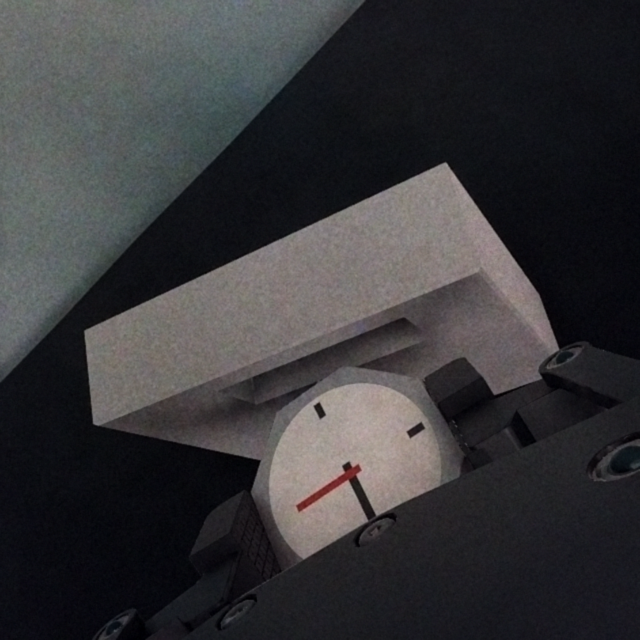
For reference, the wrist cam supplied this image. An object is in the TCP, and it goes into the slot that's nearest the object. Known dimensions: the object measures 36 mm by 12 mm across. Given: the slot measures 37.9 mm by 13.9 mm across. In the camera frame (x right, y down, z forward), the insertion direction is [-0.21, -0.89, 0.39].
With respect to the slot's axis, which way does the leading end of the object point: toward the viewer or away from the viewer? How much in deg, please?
away, 13°
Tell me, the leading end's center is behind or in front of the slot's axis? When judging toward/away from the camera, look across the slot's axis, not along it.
behind
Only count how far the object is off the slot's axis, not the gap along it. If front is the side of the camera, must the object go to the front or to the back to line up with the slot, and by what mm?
To the front, 3.6 mm.
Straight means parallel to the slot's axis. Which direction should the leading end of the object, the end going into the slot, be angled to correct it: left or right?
right
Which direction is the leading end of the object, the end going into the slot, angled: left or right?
left
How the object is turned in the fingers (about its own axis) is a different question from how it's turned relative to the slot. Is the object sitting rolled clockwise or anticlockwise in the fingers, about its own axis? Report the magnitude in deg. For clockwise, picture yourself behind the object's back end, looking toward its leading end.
anticlockwise, 6°
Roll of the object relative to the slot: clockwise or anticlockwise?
clockwise
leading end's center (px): (324, 398)
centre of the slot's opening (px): (323, 364)
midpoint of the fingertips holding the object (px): (362, 485)
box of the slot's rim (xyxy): [216, 316, 431, 404]
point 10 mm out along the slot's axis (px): (335, 416)
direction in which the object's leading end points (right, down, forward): [-0.39, -0.72, 0.57]
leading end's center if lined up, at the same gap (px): (329, 391)
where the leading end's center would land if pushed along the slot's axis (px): (318, 372)
